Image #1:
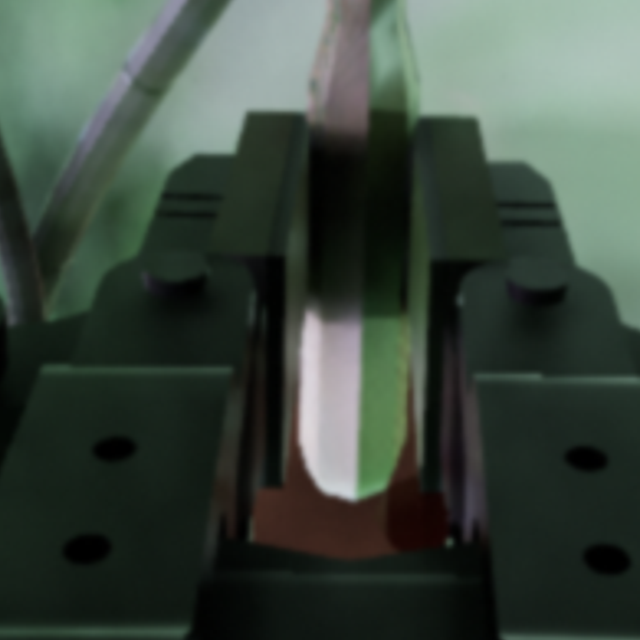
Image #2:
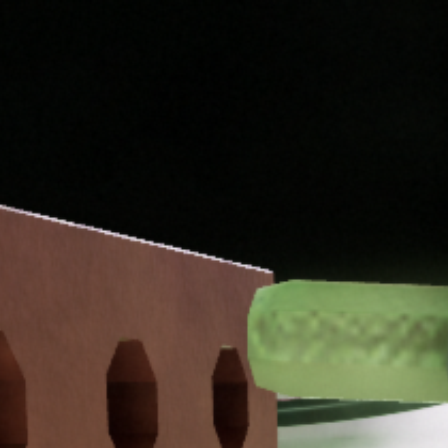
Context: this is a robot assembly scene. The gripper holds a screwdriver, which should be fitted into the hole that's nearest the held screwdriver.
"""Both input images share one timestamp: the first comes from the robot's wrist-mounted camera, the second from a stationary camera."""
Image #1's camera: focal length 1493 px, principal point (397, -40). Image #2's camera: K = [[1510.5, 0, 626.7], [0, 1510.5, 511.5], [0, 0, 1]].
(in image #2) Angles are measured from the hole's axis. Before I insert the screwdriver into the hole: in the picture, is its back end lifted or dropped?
Dropped
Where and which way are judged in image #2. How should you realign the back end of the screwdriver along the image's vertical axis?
Tilt it up
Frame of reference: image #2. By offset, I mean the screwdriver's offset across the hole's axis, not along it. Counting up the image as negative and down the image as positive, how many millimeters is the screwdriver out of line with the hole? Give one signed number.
-6.5 mm
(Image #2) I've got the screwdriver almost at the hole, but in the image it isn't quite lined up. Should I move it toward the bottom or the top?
bottom
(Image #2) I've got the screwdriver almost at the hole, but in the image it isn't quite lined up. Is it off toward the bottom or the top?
top
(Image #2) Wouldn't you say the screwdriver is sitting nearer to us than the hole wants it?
No
